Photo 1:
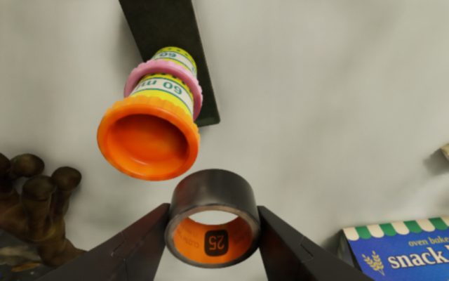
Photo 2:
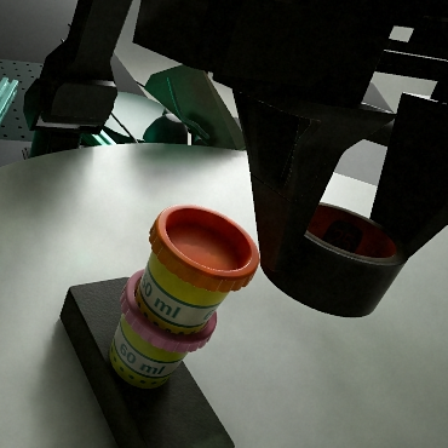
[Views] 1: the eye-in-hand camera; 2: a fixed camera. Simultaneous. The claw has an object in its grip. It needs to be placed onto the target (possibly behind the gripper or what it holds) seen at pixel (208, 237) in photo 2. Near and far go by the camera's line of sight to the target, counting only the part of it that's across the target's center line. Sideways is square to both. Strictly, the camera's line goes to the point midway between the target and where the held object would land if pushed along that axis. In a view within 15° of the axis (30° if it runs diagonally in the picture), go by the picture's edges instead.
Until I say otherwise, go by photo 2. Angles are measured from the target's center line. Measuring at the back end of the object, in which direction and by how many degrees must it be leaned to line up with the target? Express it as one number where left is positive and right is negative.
-7.1°
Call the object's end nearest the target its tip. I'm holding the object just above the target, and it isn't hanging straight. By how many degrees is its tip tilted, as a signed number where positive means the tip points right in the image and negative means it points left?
7.1°
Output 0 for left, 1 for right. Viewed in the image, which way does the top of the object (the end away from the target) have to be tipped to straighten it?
1
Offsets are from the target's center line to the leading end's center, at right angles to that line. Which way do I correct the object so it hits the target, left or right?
left
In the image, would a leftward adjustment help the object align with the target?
Yes
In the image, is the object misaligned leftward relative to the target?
No
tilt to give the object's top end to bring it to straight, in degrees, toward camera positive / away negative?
+5.7°
